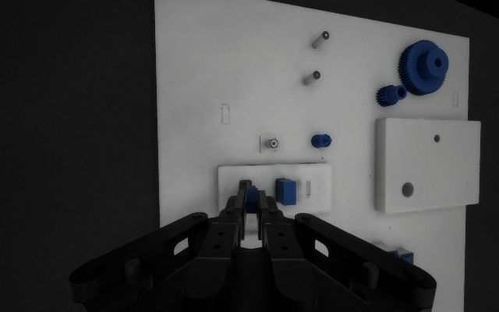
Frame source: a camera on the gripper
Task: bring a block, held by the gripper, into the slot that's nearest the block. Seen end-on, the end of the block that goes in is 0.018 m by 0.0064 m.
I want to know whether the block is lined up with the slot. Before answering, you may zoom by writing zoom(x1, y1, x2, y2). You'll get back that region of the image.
zoom(200, 130, 300, 230)
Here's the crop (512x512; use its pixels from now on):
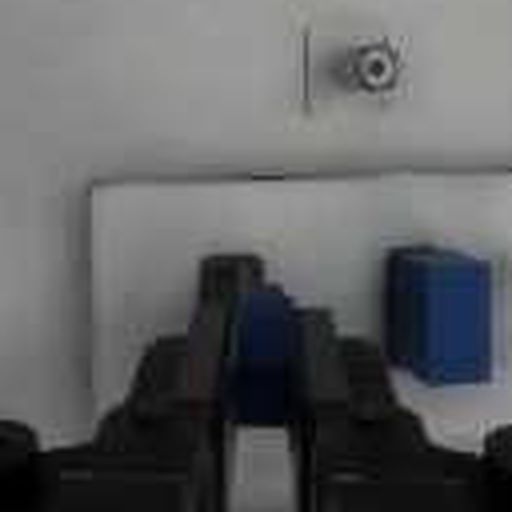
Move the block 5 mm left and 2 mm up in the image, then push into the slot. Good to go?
No. Tilt the block's tail end 14° right and 8° up in the image, pivoting on its leading end. Then make that move, and guide it straight in.
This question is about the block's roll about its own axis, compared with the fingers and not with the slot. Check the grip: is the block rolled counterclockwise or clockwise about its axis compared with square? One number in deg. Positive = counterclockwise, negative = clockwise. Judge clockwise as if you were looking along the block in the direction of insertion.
-2
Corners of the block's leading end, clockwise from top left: (246, 282), (282, 284), (279, 380), (243, 378)
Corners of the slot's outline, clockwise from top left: (211, 267), (252, 265), (253, 371), (212, 374)
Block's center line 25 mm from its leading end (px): (262, 392)
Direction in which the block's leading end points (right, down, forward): [0.01, -0.17, 0.99]
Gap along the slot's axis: 3 mm
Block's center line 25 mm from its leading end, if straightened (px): (303, 368)
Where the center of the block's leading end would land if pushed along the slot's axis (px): (258, 327)
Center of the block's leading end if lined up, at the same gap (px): (236, 324)
